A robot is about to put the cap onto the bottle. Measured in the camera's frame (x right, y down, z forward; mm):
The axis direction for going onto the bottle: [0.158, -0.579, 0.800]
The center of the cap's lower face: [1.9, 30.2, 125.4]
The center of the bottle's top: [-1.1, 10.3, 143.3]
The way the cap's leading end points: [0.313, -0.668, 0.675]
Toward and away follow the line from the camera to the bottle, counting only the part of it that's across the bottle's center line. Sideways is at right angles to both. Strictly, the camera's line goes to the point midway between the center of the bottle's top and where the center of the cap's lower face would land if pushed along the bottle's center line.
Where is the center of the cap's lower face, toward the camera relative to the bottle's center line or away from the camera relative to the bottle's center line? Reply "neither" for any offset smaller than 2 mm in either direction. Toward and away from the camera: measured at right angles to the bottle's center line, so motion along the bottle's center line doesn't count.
Away
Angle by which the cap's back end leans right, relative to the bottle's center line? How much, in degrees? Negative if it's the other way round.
-8
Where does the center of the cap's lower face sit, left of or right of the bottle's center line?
Right
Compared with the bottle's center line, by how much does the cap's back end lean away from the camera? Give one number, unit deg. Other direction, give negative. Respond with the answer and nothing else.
10
